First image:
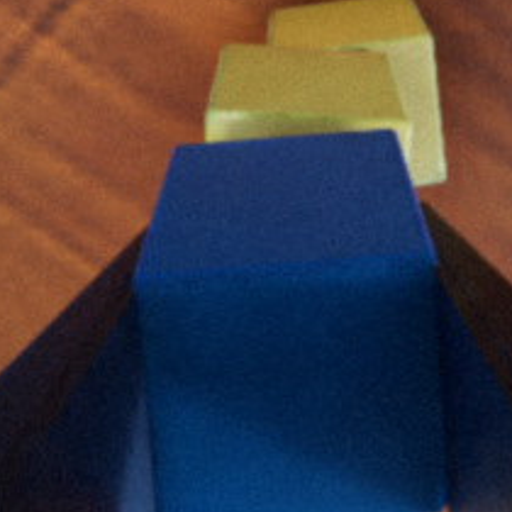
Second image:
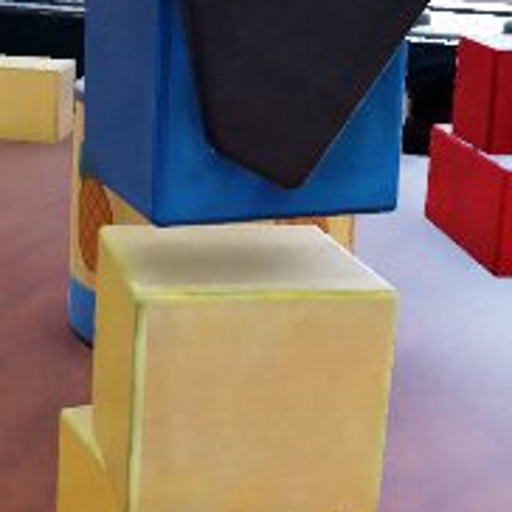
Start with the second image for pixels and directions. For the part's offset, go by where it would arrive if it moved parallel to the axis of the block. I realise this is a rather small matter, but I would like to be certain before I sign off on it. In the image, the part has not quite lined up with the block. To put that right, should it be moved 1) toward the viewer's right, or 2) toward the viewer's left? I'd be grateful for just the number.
1
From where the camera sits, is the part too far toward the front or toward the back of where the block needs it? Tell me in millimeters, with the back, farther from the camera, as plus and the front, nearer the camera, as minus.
-2 mm
